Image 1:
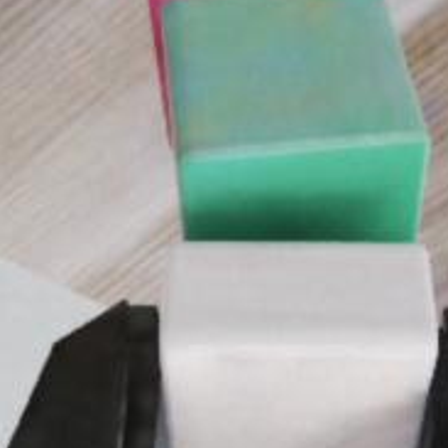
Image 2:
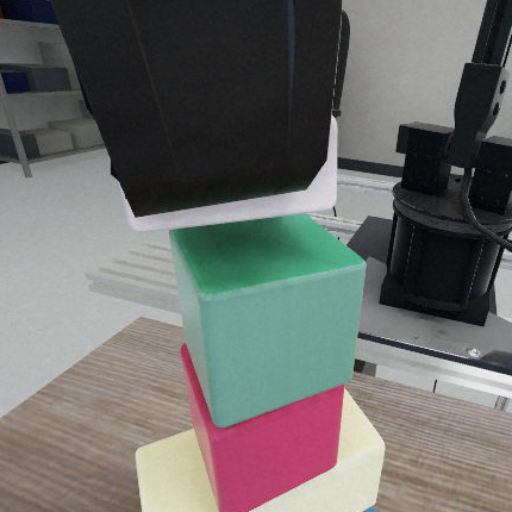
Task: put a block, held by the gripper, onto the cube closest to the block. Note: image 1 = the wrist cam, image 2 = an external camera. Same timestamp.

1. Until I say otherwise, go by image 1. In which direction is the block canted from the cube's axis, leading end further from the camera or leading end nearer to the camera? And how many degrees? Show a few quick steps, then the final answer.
Leading end at [293, 316]
10 mm back along its center line: [294, 386]
If it were straight, that would be at [304, 385]
The difference has a component of 0.4 px nearer to the camera
At about 4.73 px/mm, that's 0.4 / 4.73 = 0.1 mm
Its rear end leans asin(0.1 / 10) = 1° that way, so its leading end points further from the camera
Answer: 1° further
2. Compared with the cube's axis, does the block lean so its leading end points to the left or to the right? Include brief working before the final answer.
Leading end at [293, 316]
10 mm back along its center line: [294, 386]
If it were straight, that would be at [304, 385]
The difference has a component of 9.7 px to the left
At about 8.66 px/mm, that's 9.7 / 8.66 = 1.1 mm
Its rear end leans asin(1.1 / 10) = 6° that way, so its leading end points to the right
Answer: Right
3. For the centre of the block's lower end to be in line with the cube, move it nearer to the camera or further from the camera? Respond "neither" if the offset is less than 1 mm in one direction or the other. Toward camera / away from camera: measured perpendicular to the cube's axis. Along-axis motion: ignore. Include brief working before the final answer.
Image 1: leading end at [293, 316], cube at [304, 232]
Image 2: leading end at [223, 201], cube at [263, 242]
Let g be the gap along the axis, d the offset away from image 1's camera, and s the offset to the right in image 1
s ≈ -3.0 mm
In image 1 it looks 9.8 mm out along the axis: 0.76 g + 0.65 d + 0.01 s = 9.8
In image 2 it looks 7.2 mm out along the axis: 0.91 g - 0.18 d - 0.38 s = 7.2
Solving: g = 7.8 mm, d = 6.0 mm
Answer: Nearer
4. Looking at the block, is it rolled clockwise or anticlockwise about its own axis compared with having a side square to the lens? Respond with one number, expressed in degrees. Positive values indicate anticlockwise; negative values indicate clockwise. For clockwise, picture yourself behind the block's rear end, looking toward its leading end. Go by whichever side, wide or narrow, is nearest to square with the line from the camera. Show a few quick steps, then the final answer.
Across its leading end, its midline runs from [172, 316] to [412, 316]
Square to the camera, that would run from [172, 319] to [412, 313]
So it's rolled about 2° clockwise
Answer: -2
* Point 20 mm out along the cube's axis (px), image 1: [328, 368]
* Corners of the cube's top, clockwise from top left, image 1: [174, 156], [434, 135], [412, 295], [189, 318]
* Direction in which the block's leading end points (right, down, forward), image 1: [-0.06, -0.74, 0.66]
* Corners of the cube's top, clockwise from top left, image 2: [166, 223], [303, 208], [371, 262], [198, 297]
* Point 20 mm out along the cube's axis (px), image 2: [260, 131]
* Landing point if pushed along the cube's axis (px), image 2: [227, 242]
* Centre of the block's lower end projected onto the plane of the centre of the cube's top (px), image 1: [286, 266]
